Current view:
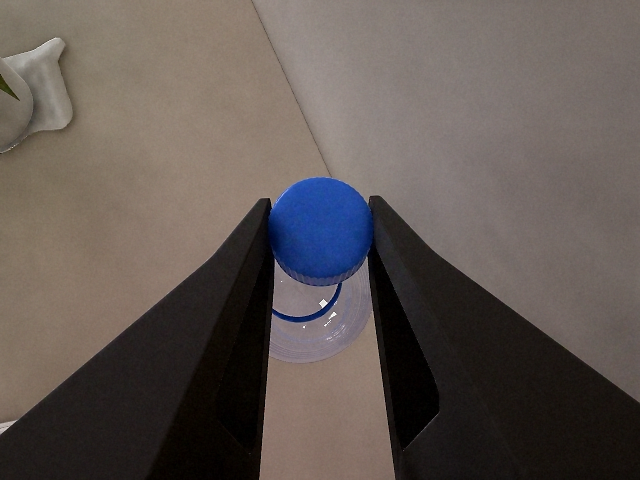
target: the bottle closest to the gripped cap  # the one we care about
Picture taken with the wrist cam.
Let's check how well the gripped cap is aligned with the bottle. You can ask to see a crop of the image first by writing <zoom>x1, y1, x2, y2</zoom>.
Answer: <zoom>170, 120, 410, 360</zoom>
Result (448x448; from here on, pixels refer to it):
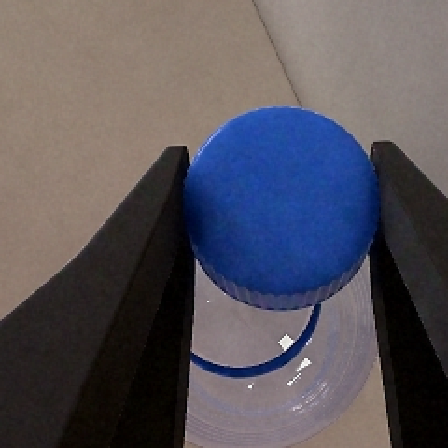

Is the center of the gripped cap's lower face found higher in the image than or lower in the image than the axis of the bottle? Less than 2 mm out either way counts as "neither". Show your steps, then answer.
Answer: Bottom at (280, 219), bottle at (238, 288)
Gap along the axis ≈ 6.1 mm
Pushed straight on, it lands at (280, 227)
Its miss has a component of 61.2 px toward the top of the picture
Scale that way ≈ 5.87 px/mm
Offset = 61.2 / 5.87 = 10.4 mm
=> Higher

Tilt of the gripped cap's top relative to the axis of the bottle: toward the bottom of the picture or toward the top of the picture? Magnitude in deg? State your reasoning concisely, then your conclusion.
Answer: Bottom at (280, 219)
10 mm back along its center line: (281, 200)
If it were straight, that would be at (282, 204)
The difference has a component of 4.0 px toward the top of the picture
At about 6.66 px/mm, that's 4.0 / 6.66 = 0.6 mm
Its top leans asin(0.6 / 10) = 3° that way, so its bottom points toward the bottom of the picture
=> Up, 3 deg

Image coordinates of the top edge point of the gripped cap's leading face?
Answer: (280, 134)

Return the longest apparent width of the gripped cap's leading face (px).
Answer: 184 px

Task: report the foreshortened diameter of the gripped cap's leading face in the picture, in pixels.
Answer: 176 px

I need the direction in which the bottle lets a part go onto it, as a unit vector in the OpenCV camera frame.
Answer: [-0.02, 0.21, 0.98]

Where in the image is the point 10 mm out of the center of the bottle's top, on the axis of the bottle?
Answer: (236, 281)

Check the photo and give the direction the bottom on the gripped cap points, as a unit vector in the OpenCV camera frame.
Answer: [-0.01, 0.27, 0.96]

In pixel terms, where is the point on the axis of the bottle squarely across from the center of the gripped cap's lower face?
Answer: (237, 284)

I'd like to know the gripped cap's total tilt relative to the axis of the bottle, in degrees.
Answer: 3 deg
